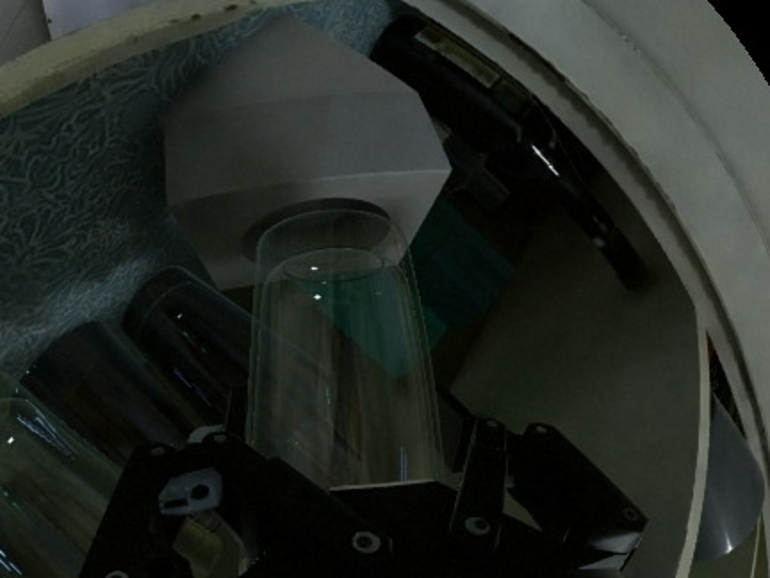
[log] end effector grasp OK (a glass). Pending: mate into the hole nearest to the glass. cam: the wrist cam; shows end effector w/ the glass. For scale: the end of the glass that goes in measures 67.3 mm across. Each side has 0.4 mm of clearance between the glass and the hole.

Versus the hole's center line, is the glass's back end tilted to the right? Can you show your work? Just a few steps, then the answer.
Leading end at [331, 240]
50 mm back along its center line: [339, 355]
If it were straight, that would be at [353, 353]
The difference has a component of 14.3 px to the left
At about 2.49 px/mm, that's 14.3 / 2.49 = 5.7 mm
Its back end leans asin(5.7 / 50) = 7° that way, so its leading end points to the right
Answer: No

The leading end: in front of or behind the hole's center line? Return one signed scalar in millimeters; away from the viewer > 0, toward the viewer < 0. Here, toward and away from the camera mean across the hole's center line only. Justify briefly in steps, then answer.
Leading end at [331, 240], hole at [316, 238]
Gap along the axis ≈ 4.5 mm
Pushed straight in, it lands at [329, 230]
Its miss has a component of 5.4 px toward the viewer
Scale that way ≈ 0.99 px/mm
Offset = 5.4 / 0.99 = 5.5 mm
Answer: -5.5

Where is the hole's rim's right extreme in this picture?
[391, 225]

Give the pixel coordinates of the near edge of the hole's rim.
[306, 200]

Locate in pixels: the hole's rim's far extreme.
[323, 266]

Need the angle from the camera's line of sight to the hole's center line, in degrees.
64

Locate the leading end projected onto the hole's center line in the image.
[318, 247]
